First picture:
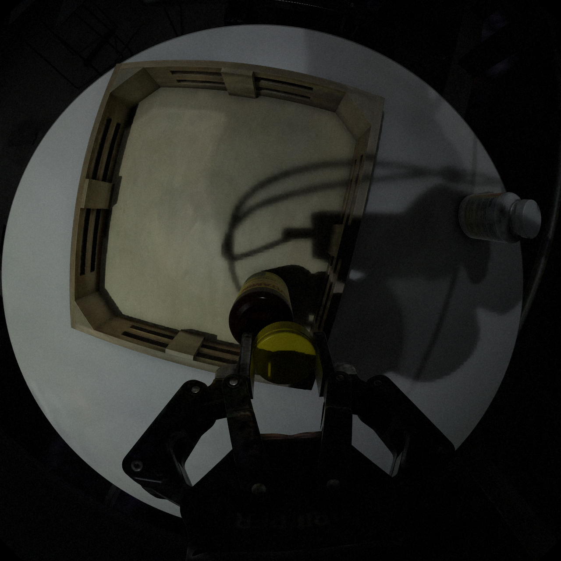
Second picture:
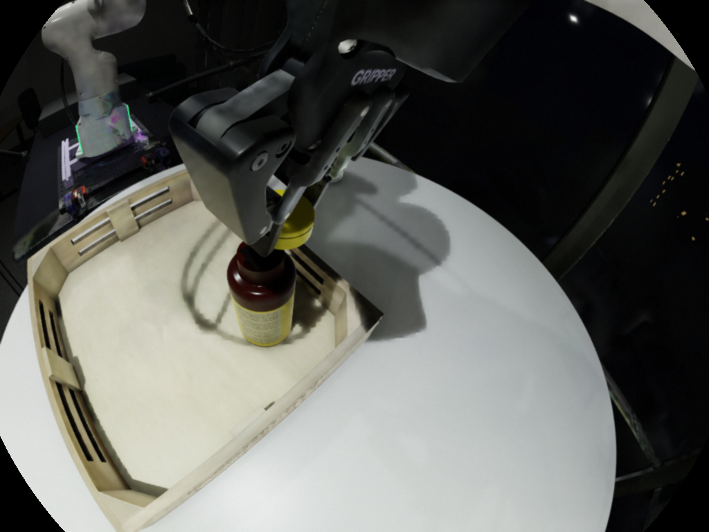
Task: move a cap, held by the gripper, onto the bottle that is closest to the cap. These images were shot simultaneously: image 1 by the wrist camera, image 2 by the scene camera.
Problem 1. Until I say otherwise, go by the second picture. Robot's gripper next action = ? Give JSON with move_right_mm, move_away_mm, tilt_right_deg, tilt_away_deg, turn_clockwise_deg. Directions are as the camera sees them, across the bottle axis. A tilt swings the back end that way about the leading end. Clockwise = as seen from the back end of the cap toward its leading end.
{"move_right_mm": -13.5, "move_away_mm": -10.1, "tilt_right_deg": -4, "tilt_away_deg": 3, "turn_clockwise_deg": 0}
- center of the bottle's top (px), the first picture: (259, 333)
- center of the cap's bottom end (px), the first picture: (283, 348)
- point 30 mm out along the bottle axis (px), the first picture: (257, 354)
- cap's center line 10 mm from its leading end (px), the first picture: (284, 356)
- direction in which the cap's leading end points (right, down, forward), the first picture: [-0.02, -0.29, 0.96]
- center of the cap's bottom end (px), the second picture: (281, 225)
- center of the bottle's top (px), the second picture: (260, 252)
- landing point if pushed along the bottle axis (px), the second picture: (280, 241)
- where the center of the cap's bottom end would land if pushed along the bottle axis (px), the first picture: (283, 339)

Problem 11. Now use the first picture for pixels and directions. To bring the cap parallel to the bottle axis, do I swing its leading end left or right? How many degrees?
0°

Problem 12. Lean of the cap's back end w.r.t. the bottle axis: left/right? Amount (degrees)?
0°
